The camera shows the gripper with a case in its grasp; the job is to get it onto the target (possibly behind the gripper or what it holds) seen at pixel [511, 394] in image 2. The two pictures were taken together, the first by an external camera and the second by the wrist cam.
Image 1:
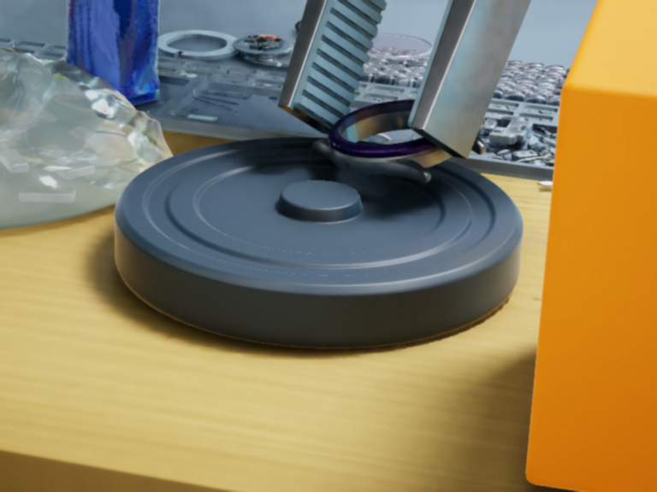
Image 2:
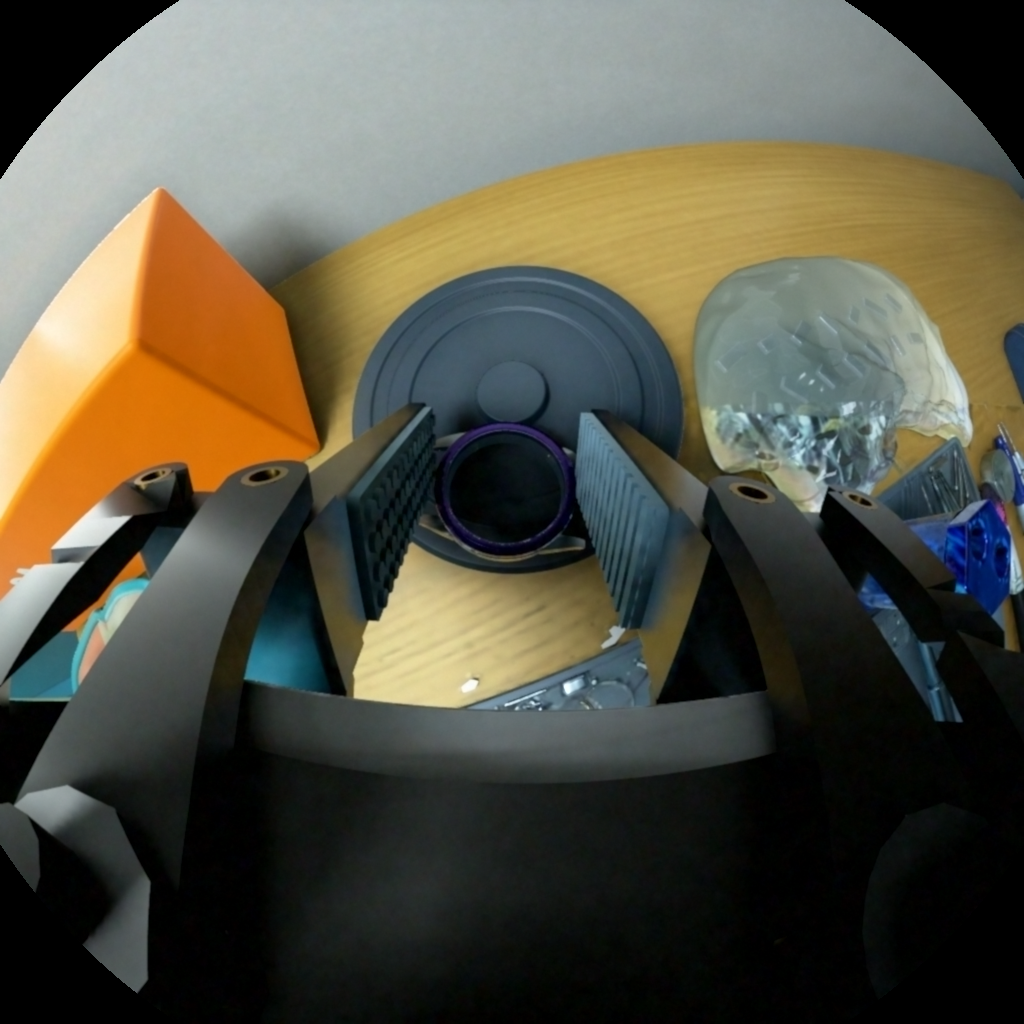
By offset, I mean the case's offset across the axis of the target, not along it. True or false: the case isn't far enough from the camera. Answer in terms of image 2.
True

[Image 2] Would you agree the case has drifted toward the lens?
Yes

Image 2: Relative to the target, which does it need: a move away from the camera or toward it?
away

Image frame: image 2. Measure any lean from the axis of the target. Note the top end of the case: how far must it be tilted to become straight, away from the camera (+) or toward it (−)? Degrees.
-5°

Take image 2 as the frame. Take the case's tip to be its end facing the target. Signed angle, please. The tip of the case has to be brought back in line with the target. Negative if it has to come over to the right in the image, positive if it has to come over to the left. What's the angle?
-9°

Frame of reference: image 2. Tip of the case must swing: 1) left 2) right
2

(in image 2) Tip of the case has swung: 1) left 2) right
1

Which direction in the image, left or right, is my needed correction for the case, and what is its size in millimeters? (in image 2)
Right, 11.7 mm
